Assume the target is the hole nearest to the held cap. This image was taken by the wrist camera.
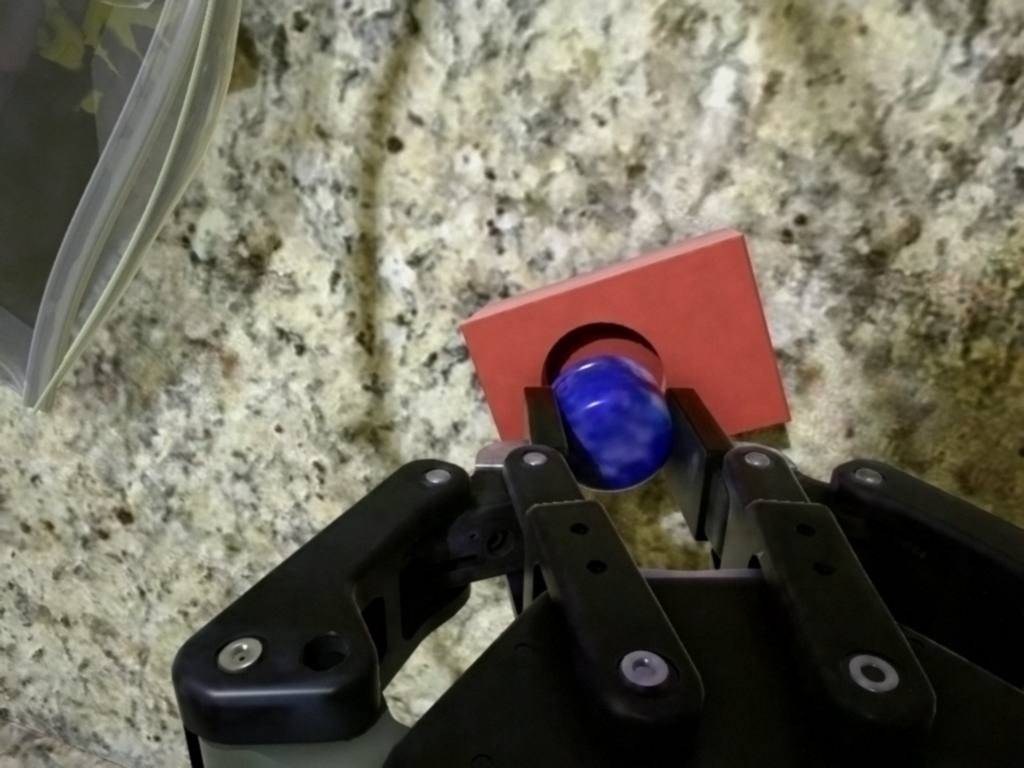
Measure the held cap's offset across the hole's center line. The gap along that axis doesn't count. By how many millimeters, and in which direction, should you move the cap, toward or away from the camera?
3 mm toward the camera

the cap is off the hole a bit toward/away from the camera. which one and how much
away, 3 mm

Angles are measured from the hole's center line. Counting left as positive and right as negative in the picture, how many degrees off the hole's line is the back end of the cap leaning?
-12°

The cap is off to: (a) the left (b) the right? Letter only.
b

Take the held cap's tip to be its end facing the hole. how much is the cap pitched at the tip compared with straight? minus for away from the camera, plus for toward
+14°
